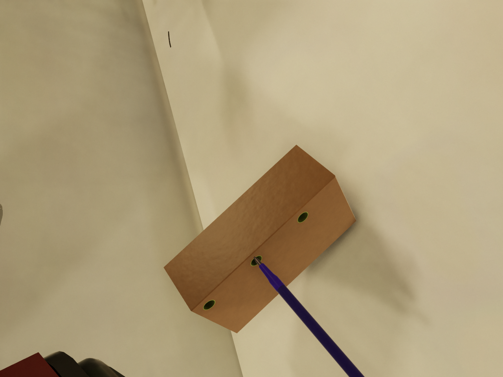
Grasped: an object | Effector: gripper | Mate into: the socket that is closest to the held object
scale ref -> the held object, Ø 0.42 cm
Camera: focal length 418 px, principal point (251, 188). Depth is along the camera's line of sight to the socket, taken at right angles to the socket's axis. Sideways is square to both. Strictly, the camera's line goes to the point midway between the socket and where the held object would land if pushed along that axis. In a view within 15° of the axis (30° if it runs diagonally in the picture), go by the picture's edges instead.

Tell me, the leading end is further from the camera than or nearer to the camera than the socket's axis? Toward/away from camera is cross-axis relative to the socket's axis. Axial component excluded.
Nearer
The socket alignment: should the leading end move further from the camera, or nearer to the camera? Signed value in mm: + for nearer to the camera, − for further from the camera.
-9.3
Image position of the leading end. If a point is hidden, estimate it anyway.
(254, 257)
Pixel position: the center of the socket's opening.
(256, 260)
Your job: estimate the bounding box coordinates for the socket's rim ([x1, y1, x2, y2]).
[251, 256, 261, 265]
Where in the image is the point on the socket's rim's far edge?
(258, 263)
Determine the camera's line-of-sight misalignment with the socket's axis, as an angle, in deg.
59 degrees
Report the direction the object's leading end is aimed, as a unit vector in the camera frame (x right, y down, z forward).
[-0.55, -0.55, 0.63]
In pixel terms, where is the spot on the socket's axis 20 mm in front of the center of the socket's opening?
(282, 292)
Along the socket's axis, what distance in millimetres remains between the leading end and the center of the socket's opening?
3.4 mm
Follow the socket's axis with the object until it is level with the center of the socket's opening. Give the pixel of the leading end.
(249, 252)
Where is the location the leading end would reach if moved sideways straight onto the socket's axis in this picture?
(260, 265)
